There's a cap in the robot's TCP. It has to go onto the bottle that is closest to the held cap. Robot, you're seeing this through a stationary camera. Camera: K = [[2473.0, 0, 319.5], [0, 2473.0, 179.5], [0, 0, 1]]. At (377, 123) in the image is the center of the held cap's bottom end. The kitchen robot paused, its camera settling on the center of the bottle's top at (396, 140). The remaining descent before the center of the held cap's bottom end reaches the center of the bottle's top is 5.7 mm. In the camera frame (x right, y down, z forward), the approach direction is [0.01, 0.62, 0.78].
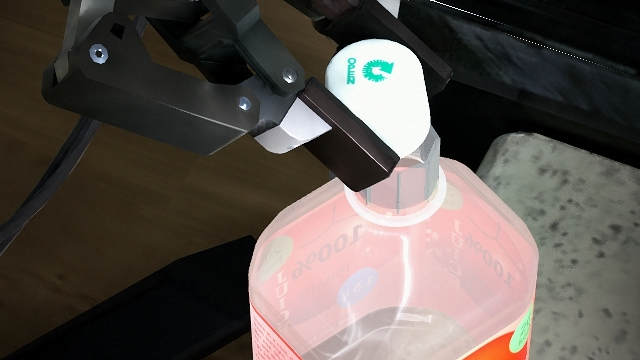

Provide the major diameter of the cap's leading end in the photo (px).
105 px
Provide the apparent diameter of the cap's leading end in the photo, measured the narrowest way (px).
80 px
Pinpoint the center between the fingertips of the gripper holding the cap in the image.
(407, 134)
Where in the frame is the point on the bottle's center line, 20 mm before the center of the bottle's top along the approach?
(397, 98)
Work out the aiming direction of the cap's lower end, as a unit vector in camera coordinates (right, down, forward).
[0.07, 0.63, 0.78]
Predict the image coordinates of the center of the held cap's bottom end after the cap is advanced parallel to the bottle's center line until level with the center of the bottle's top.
(377, 134)
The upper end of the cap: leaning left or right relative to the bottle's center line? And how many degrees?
Left, 4 deg
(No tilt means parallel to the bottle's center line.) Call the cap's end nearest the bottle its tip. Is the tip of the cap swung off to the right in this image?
Yes.
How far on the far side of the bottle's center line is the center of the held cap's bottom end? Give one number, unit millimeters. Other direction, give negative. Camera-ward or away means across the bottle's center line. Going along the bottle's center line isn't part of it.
2
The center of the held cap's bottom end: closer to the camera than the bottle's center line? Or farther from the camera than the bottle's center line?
Farther
